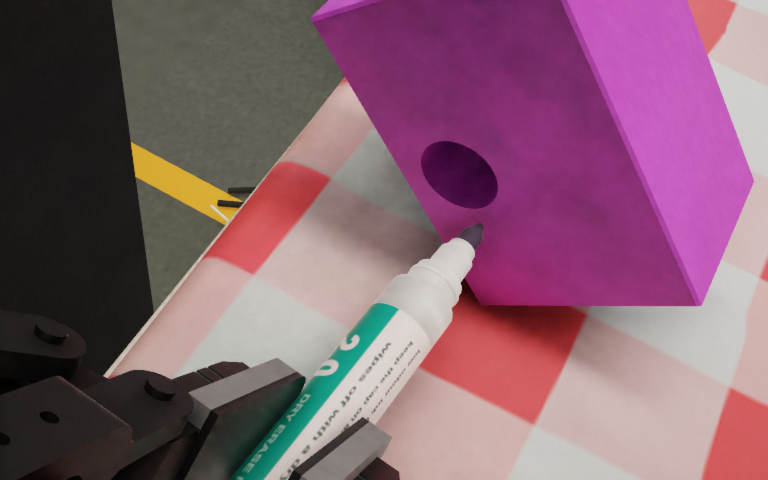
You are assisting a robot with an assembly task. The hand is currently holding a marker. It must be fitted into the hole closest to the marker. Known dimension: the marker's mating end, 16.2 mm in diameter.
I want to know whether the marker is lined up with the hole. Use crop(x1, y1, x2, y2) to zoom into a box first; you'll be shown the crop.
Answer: crop(290, 90, 610, 410)
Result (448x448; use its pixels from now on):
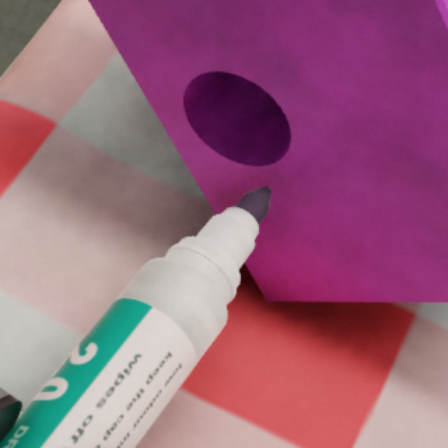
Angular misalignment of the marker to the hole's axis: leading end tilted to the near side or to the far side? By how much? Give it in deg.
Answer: Near side, 3 deg
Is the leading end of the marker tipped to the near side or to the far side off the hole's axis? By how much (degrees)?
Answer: Near side, 3 deg
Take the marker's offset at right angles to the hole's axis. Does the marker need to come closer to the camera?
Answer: Yes.
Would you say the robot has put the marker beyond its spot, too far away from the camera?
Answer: Yes
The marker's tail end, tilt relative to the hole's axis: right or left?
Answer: Left
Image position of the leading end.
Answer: x=267, y=188
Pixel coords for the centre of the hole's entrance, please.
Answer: x=236, y=120
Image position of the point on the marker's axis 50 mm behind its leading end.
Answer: x=102, y=400
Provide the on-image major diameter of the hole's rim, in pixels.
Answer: 119 px
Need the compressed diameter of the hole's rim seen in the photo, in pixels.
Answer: 78 px
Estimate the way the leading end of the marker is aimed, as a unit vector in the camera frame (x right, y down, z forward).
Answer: [0.56, -0.65, 0.52]
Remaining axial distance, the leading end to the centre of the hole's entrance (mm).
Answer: 3.1 mm
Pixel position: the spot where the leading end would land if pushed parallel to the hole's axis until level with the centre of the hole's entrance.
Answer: x=275, y=177
